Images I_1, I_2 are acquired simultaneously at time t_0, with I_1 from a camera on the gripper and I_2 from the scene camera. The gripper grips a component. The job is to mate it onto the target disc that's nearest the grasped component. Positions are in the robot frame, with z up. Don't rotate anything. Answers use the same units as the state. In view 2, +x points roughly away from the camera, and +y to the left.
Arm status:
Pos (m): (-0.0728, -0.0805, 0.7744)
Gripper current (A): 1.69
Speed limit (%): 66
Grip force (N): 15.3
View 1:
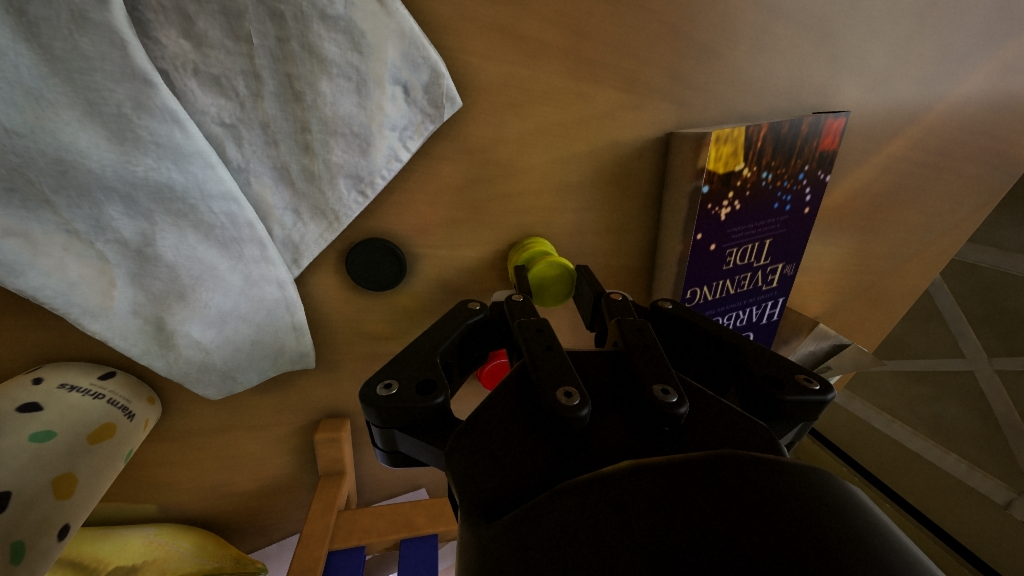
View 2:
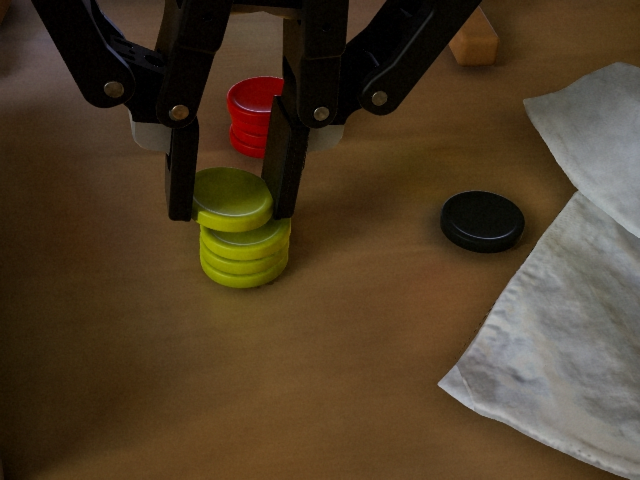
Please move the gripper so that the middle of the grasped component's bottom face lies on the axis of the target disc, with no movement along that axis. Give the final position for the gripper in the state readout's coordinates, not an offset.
(-0.0734, -0.0864, 0.7744)
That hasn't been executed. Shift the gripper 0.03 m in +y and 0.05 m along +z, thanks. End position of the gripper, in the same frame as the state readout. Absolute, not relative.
(-0.0728, -0.0505, 0.8244)
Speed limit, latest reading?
66%
